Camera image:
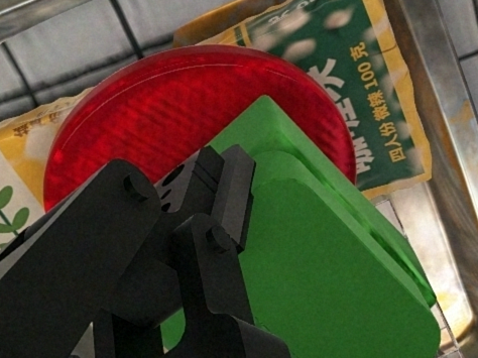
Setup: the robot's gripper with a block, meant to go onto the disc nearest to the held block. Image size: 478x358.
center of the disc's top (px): (205, 197)
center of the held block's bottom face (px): (258, 242)
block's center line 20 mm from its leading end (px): (264, 274)
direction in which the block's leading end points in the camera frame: [-0.17, -0.21, 0.96]
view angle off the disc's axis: 36°
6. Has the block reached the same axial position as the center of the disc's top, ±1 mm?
no
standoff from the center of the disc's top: 27.6 mm
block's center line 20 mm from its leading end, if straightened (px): (268, 290)
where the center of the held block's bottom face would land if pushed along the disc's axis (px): (246, 186)
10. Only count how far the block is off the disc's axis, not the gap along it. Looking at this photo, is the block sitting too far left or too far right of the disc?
It's sitting too far right.
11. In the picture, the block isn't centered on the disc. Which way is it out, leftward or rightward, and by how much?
Rightward, 13.2 mm
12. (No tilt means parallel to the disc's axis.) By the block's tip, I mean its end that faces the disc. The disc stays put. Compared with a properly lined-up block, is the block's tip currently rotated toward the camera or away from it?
The tip is rotated 15° away from the camera.
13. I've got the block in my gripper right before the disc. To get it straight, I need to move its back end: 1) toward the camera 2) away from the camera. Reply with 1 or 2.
2
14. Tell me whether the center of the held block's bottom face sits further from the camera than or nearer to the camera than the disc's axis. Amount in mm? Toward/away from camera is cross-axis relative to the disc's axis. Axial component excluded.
nearer, 1.2 mm
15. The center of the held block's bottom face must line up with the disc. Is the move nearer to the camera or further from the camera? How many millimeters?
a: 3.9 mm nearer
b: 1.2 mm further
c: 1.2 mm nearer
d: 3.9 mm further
b
